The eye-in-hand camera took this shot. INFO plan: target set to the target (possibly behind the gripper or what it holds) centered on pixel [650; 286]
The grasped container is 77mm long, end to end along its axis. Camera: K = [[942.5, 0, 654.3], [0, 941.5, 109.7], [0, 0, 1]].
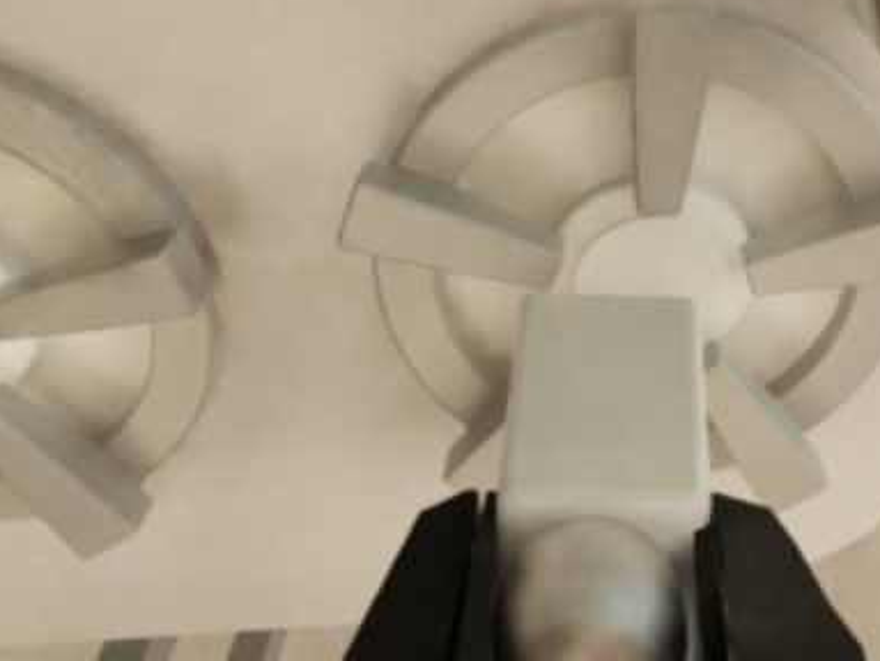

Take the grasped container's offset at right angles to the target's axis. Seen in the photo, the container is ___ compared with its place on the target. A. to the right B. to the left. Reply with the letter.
B
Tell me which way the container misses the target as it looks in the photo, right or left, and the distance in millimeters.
Left, 9.8 millimeters
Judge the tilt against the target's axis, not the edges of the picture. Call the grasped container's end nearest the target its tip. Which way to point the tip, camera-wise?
Toward the camera.
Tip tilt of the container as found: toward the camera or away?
As found, the tip is tilted 8° away from the camera.
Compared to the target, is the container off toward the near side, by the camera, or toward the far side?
Toward the near side, 3.5 mm.
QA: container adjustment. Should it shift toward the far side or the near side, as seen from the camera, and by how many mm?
Far side, 3.5 mm
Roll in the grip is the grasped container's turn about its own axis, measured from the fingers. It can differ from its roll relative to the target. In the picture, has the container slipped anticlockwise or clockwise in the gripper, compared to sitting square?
clockwise
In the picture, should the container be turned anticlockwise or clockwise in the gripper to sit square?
anticlockwise
